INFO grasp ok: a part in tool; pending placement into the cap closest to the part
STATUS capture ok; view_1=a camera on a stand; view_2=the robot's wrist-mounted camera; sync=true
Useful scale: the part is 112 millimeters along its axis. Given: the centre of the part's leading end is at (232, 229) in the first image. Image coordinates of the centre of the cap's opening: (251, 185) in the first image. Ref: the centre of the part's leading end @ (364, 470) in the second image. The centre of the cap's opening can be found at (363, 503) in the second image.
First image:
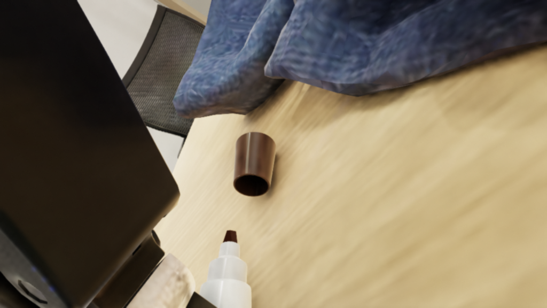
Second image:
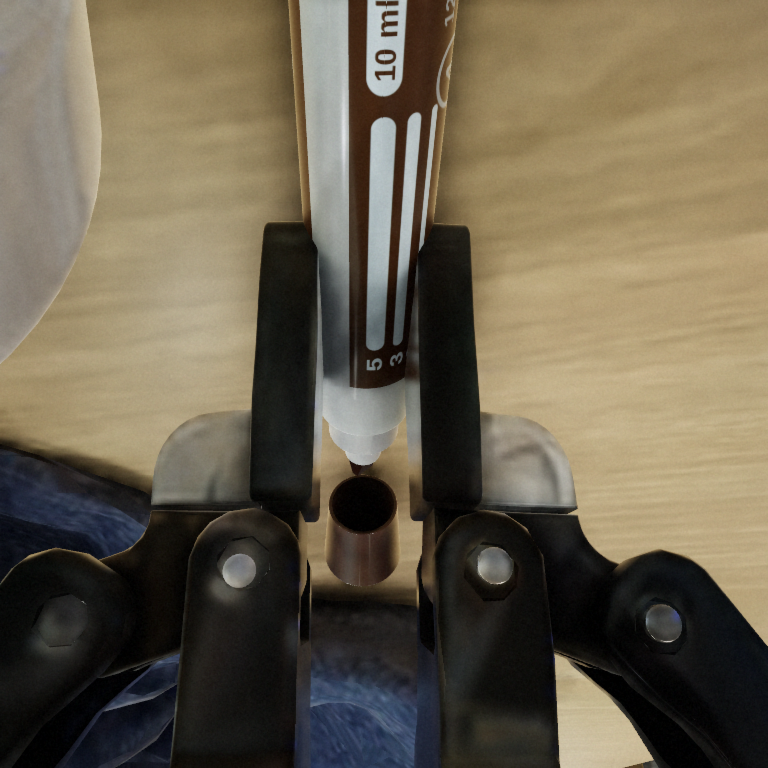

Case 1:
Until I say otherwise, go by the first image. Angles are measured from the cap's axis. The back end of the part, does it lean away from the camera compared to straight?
Yes
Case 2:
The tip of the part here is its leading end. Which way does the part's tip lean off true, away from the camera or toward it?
Toward
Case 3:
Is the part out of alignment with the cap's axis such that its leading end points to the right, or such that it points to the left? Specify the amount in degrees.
3° left
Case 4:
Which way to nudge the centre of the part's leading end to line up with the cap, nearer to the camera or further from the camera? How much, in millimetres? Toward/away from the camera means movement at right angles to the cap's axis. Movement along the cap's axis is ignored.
2.5 mm further
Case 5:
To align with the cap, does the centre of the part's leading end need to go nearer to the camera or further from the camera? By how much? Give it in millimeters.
2.5 mm further
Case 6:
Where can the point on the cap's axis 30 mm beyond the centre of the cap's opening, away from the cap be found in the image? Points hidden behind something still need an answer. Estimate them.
(244, 253)
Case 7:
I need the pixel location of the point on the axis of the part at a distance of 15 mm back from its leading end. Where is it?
(228, 270)
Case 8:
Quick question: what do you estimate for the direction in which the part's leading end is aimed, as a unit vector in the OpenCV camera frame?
[0.00, -0.74, 0.67]
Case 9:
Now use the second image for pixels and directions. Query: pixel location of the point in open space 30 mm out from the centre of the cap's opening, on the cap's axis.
(363, 423)
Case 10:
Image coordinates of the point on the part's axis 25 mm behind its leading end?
(366, 382)
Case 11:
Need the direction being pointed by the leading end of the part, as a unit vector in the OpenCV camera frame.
[-0.04, 0.68, 0.73]
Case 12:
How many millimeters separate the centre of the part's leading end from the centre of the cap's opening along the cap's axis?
22.5 mm
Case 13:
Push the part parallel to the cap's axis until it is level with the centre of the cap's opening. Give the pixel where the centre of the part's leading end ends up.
(363, 526)
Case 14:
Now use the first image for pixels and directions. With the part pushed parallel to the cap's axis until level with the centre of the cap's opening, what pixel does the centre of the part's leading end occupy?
(239, 180)
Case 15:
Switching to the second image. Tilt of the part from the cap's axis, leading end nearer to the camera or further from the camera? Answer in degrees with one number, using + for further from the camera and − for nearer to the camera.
-3
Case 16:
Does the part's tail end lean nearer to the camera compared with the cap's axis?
No
